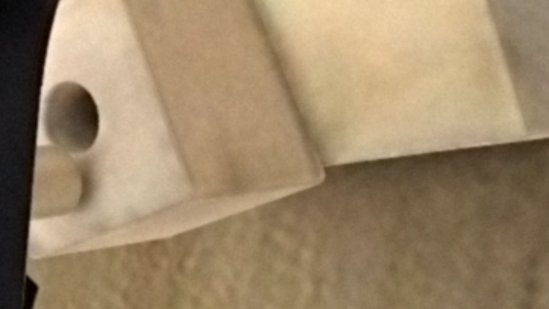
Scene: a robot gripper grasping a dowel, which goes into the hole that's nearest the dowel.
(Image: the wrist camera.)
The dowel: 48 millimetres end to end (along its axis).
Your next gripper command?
Move the dowel 8 mm toward the top of the picture and 2 mm nearer to the camera. Then guide it straight in.
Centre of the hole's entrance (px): (68, 118)
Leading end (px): (56, 180)
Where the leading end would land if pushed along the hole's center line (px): (64, 179)
